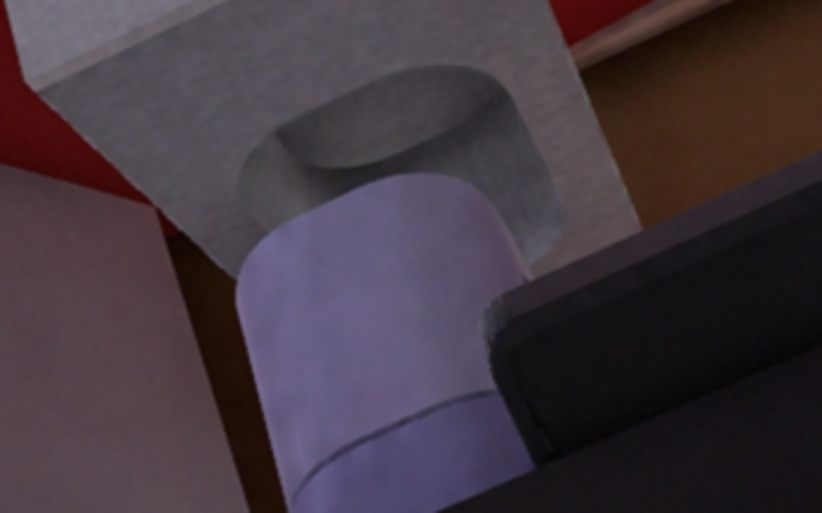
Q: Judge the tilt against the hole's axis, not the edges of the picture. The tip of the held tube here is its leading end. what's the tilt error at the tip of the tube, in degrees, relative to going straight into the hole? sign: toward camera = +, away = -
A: -10°

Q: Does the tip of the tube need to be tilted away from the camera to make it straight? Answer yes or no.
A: no

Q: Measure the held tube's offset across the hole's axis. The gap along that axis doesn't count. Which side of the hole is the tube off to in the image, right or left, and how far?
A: Left, 3.4 mm

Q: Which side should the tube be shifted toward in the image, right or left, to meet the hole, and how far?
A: Right, 3.4 mm
